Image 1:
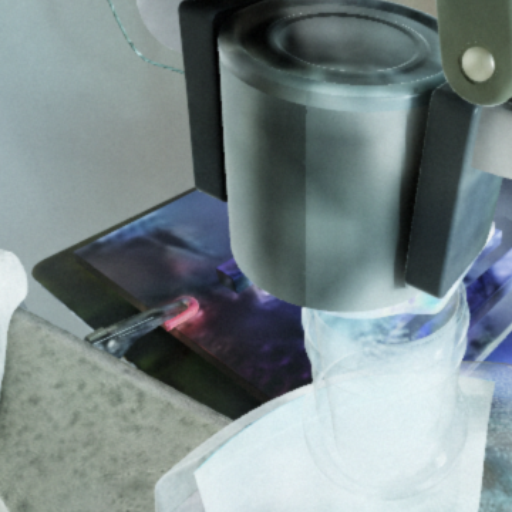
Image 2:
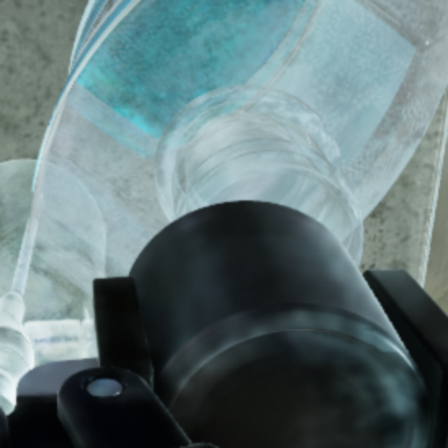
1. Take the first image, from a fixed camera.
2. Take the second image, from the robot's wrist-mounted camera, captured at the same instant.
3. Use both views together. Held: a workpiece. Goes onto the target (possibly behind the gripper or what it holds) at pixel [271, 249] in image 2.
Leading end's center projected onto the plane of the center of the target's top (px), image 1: (344, 291)
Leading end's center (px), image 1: (342, 239)
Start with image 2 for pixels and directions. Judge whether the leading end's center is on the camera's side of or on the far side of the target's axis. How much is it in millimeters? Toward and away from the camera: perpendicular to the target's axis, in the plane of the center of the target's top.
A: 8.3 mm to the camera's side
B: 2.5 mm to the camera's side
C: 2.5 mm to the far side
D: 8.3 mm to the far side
C
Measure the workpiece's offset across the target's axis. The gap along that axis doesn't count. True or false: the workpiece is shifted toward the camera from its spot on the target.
False
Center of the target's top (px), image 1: (386, 289)
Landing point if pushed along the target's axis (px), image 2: (232, 272)
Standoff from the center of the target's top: 14.1 mm
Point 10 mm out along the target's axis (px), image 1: (386, 253)
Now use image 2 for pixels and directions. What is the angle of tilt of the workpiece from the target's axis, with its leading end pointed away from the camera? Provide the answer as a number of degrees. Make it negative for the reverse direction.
0
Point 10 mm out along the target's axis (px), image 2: (279, 272)
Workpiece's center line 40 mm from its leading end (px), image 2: (287, 429)
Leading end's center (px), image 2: (239, 306)
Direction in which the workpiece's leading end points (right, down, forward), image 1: [-0.11, 0.78, 0.62]
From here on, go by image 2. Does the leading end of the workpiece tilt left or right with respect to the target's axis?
Left
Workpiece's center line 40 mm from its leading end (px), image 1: (349, 46)
